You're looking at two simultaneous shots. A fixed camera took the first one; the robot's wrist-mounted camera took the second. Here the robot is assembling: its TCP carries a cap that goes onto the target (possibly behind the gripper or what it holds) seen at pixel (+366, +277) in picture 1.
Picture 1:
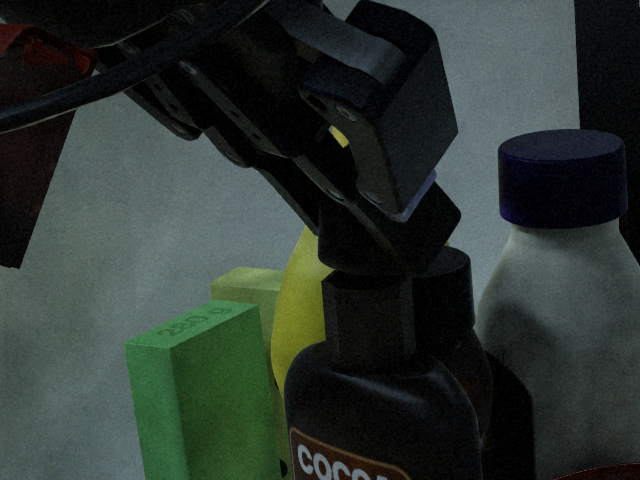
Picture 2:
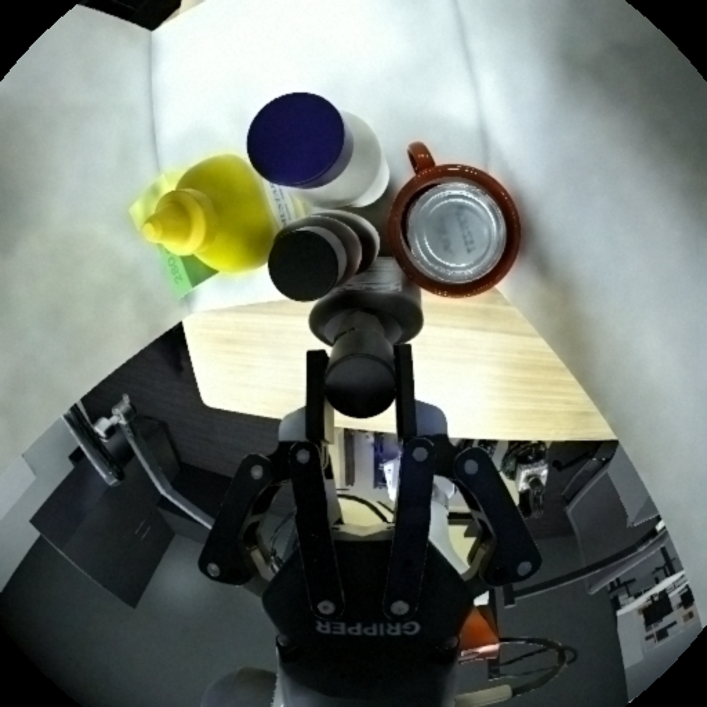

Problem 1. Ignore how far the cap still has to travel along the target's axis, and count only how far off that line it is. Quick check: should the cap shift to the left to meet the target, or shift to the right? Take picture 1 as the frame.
It should shift to the left.
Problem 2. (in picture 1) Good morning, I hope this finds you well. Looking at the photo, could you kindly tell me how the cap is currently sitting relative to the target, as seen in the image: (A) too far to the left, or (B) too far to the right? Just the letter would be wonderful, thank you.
B
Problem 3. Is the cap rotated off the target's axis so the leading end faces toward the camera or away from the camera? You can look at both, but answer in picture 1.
Away
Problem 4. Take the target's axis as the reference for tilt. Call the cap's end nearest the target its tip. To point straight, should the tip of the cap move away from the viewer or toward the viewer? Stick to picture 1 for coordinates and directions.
toward
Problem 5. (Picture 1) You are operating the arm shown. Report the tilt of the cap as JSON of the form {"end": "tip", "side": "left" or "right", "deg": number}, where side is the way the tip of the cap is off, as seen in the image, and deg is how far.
{"end": "tip", "side": "left", "deg": 6}
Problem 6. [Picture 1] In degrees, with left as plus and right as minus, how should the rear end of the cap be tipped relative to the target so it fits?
+6°
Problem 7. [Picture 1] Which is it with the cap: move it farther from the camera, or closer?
Move it farther from the camera, 3.3 mm.
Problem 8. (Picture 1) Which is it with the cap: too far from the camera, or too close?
Too close to the camera, 3.3 mm.
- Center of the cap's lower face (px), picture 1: [371, 258]
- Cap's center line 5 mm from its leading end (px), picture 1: [372, 241]
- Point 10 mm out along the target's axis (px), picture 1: [363, 243]
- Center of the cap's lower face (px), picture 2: [362, 359]
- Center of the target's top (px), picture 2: [356, 351]
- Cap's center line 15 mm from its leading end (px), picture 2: [361, 374]
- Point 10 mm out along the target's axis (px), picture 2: [353, 361]
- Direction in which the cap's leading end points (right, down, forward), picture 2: [0.06, -0.40, 0.91]
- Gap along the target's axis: 6.7 mm
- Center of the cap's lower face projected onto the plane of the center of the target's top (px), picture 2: [364, 352]
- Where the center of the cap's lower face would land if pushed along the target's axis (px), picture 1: [373, 280]
